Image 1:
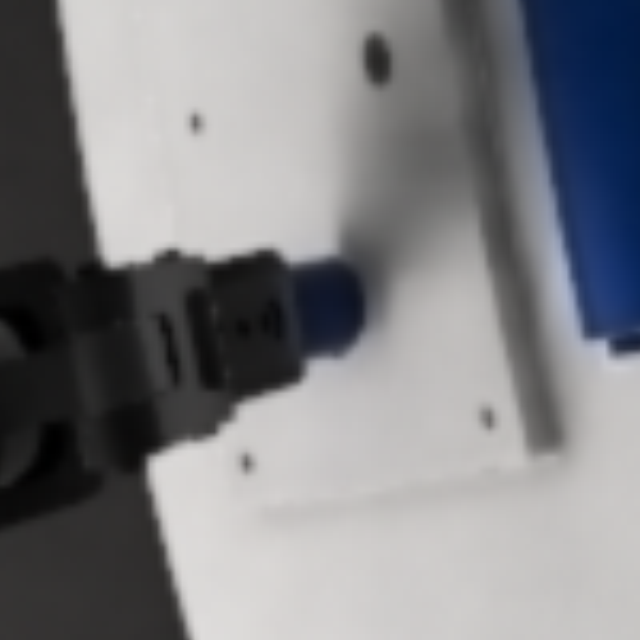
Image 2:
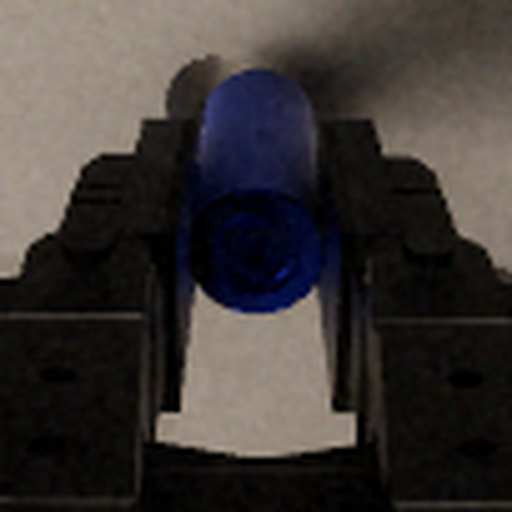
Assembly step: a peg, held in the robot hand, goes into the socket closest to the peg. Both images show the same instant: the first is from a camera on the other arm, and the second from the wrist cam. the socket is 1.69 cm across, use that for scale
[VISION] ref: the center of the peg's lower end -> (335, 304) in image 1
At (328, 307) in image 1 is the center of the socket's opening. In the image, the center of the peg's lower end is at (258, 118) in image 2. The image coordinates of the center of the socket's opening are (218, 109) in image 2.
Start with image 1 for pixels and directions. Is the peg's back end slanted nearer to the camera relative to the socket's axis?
yes
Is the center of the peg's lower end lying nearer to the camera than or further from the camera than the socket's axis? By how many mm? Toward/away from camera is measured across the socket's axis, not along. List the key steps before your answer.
Image 1: leading end at (335, 304), socket at (328, 307)
Image 2: leading end at (258, 118), socket at (218, 109)
Let g be the gap along the axis, d the offset away from image 1's camera, and s the offset downward in image 1
s ≈ -0.2 mm
In image 1 it looks -1.5 mm out along the axis: 0.84 g + 0.54 d = -1.5
In image 2 it looks 5.5 mm across the axis (right is positive): -0.78 d + 0.63 s = 5.5
Solving: g = 2.9 mm, d = -7.2 mm
=> nearer, 7.2 mm
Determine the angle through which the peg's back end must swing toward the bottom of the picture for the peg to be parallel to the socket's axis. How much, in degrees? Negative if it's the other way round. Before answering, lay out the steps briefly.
Leading end at (335, 304)
10 mm back along its center line: (302, 312)
If it were straight, that would be at (294, 316)
The difference has a component of 2.2 px toward the top of the picture
At about 6.05 px/mm, that's 2.2 / 6.05 = 0.4 mm
Its back end leans asin(0.4 / 10) = 2° that way, so its leading end points toward the bottom of the picture
=> 2
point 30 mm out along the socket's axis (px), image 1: (203, 345)
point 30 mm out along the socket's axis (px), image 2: (152, 185)
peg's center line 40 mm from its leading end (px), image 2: (256, 224)
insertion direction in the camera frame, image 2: [0.26, -0.27, 0.93]
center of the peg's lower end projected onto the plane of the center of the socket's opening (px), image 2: (263, 112)
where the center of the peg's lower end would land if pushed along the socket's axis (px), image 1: (347, 300)
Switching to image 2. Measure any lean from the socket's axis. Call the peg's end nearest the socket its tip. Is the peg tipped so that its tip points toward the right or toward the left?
Its tip points toward the left.
